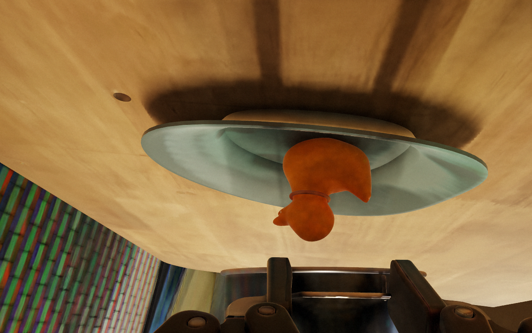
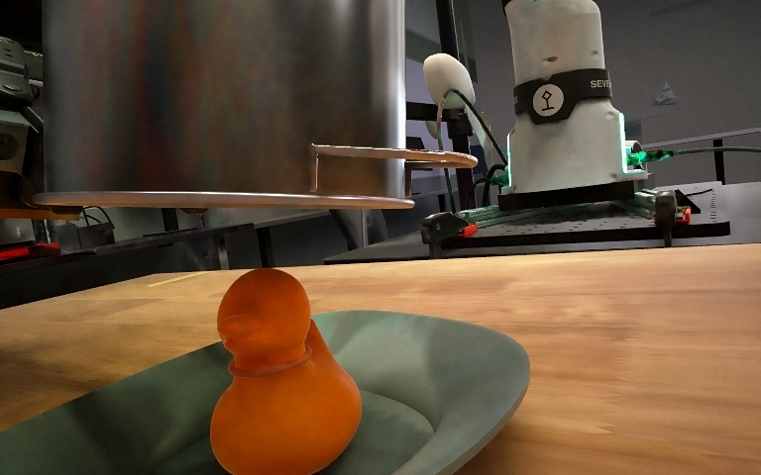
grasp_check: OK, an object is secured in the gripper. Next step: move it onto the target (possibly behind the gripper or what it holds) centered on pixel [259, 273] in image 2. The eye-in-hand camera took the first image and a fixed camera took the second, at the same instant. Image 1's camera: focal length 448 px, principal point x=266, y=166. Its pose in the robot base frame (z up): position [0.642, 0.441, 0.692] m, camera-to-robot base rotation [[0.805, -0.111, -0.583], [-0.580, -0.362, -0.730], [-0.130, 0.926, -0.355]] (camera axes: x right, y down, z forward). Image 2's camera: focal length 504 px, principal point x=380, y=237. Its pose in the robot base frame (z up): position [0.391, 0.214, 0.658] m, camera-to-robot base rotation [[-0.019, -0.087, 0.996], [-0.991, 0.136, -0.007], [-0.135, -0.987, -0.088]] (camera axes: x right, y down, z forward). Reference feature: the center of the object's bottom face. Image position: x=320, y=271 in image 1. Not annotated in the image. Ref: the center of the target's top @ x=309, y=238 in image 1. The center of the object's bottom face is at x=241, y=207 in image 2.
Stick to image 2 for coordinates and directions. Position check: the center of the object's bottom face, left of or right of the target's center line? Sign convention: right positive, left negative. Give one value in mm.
-2.1
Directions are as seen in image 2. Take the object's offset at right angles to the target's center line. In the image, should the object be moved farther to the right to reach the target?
Yes
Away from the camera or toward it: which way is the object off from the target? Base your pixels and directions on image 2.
away
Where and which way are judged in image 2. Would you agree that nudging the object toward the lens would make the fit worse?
No
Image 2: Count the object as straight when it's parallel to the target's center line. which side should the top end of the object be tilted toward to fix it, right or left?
left
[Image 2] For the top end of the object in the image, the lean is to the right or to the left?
right
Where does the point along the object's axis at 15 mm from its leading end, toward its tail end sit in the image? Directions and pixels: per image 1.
x=321, y=304
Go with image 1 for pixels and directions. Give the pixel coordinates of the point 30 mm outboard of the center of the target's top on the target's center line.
x=304, y=298
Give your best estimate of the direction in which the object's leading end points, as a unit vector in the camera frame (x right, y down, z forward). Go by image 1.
[0.01, -0.96, 0.28]
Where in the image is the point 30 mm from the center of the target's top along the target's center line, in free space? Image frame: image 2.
x=241, y=157
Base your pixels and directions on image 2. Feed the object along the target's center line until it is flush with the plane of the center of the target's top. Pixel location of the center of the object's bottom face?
x=251, y=269
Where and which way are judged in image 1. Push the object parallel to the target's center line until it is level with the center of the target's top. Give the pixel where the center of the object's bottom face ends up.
x=323, y=235
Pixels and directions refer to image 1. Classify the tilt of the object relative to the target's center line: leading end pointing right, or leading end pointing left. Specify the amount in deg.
6° left
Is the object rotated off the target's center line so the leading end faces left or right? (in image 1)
Left
